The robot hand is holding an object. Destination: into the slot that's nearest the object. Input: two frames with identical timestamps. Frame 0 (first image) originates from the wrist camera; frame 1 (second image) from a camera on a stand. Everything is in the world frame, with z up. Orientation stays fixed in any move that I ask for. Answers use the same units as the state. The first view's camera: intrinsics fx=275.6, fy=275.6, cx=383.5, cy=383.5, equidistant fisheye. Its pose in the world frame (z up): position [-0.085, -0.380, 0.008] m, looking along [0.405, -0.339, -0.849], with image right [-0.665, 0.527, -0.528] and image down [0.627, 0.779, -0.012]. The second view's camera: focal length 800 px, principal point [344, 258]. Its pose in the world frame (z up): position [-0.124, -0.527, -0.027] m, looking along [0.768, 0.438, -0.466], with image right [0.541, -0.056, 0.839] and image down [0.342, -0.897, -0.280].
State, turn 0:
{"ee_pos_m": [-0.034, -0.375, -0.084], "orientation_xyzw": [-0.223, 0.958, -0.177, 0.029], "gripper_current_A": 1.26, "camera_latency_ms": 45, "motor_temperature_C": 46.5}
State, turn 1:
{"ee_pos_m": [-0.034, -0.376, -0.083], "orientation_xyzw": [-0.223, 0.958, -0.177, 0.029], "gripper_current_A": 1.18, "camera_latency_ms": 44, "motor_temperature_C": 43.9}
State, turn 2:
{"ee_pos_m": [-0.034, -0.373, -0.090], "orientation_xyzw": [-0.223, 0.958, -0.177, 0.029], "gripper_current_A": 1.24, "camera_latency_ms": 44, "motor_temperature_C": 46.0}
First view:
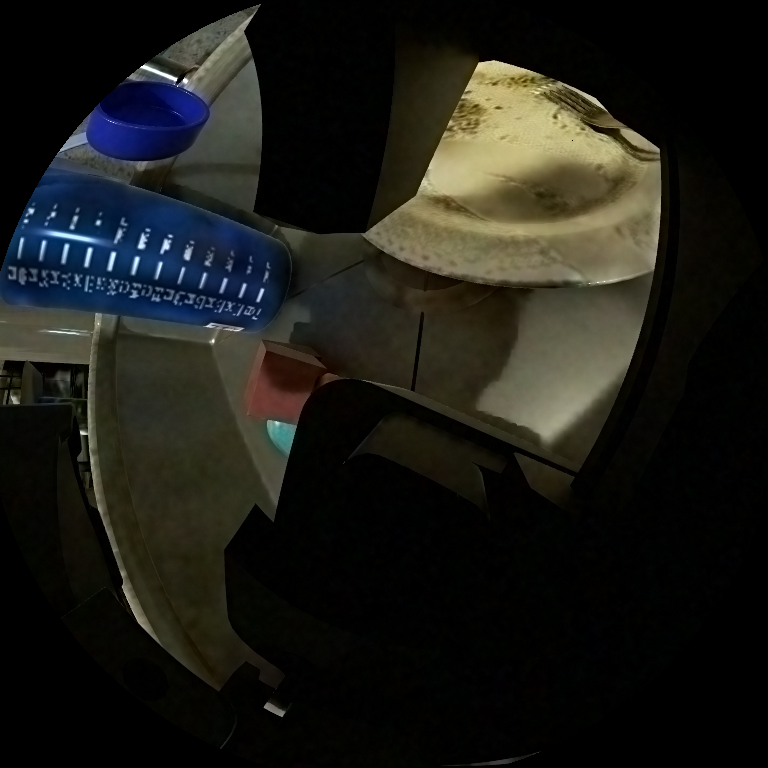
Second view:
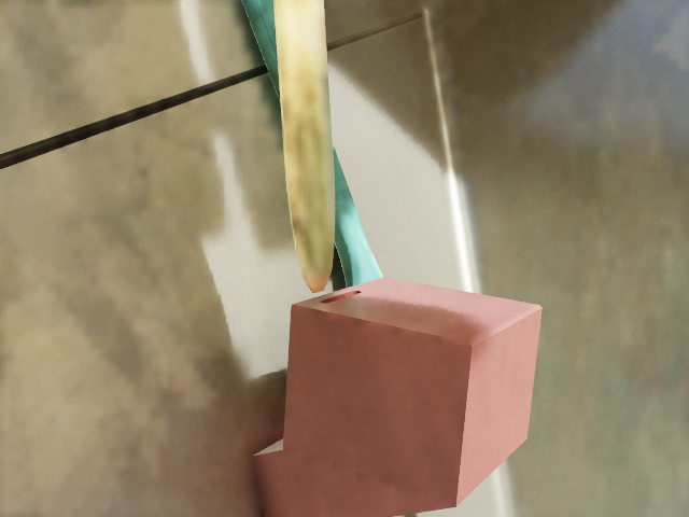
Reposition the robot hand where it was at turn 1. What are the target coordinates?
[-0.034, -0.376, -0.083]
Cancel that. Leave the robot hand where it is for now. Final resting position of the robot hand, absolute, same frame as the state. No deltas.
[-0.034, -0.373, -0.090]
